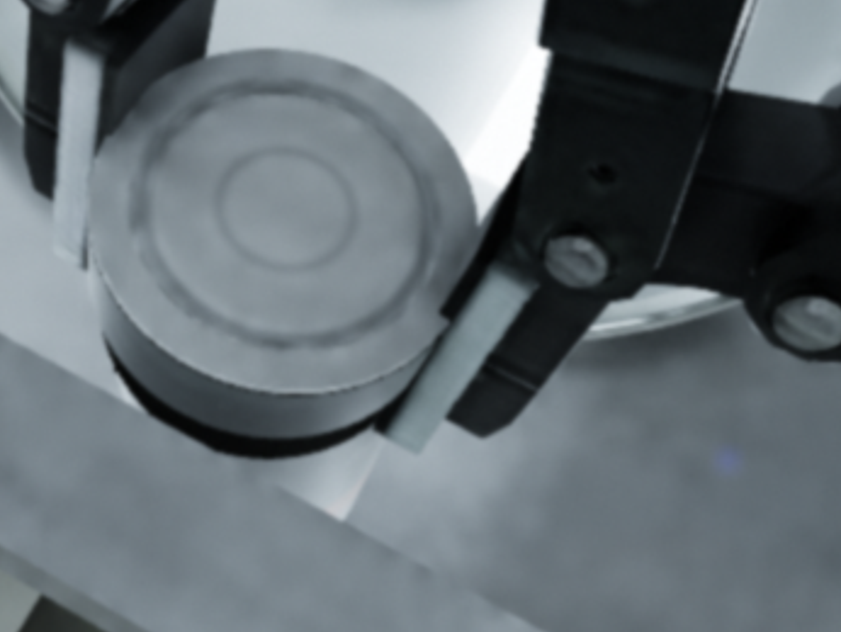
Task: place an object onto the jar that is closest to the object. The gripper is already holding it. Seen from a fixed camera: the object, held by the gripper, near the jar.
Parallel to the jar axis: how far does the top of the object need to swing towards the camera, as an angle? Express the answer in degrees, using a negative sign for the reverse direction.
+7
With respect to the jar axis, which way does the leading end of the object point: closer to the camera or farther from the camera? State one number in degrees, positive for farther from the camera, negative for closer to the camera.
-7
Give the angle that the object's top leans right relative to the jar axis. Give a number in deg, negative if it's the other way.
+6
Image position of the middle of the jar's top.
(267, 293)
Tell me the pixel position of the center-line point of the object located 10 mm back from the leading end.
(282, 221)
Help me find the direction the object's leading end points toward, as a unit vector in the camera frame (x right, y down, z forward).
[-0.11, 0.41, 0.90]
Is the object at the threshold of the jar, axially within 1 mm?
No
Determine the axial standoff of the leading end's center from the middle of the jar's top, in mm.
8.5
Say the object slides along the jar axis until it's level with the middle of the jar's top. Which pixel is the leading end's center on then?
(267, 294)
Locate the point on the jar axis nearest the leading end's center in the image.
(269, 265)
